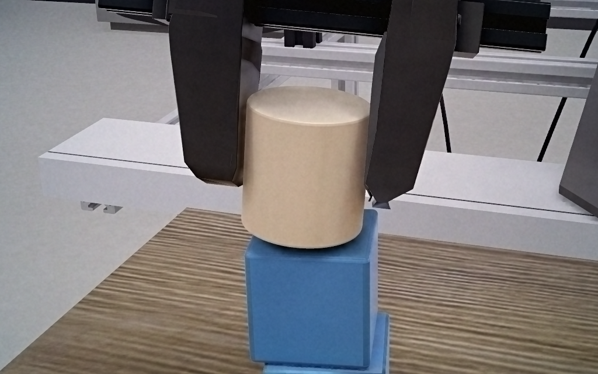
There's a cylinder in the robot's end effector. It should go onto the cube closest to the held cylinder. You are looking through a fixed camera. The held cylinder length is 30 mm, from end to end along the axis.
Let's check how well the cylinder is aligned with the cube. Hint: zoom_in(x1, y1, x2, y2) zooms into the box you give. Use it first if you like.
zoom_in(180, 80, 450, 350)
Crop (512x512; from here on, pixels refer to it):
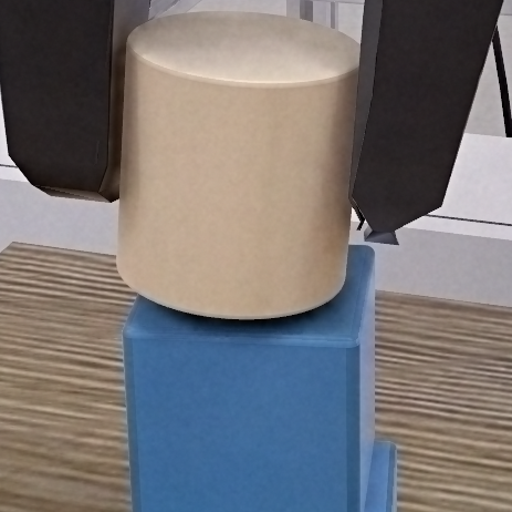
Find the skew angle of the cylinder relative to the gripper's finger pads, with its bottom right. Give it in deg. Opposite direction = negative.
0
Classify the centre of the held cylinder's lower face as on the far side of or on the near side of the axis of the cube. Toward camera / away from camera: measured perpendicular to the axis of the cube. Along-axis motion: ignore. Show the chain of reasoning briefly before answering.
Bottom at (230, 271), cube at (253, 284)
Gap along the axis ≈ 3.0 mm
Pushed straight on, it lands at (231, 293)
Its miss has a component of 8.6 px to the near side
Scale that way ≈ 3.39 px/mm
Offset = 8.6 / 3.39 = 2.5 mm
Final answer: near side
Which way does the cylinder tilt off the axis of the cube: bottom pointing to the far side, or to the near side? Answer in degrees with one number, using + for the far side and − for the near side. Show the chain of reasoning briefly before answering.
If it were straight, the cylinder would be seen about 65° from end-on
It's seen about 66° from end-on
Its back end leans 66 - 65 = 1° to the far side, so its bottom points to the near side
Final answer: -1
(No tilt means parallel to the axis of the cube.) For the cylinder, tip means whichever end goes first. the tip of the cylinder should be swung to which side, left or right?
right
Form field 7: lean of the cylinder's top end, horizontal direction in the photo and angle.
Right, 5°
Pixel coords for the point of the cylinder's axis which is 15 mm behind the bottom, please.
(238, 159)
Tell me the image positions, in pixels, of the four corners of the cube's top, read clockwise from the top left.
(159, 234), (377, 242), (359, 340), (117, 330)
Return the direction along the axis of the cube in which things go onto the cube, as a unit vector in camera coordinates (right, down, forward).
[0.03, 0.92, 0.39]
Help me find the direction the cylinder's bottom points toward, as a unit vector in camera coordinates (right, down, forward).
[-0.06, 0.93, 0.37]
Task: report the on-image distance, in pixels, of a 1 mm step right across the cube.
7.8
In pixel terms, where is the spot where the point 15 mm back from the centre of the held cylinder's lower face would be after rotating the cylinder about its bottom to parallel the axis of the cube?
(227, 160)
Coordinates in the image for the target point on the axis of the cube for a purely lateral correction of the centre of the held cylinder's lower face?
(252, 262)
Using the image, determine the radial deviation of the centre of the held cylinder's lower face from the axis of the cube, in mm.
3.8
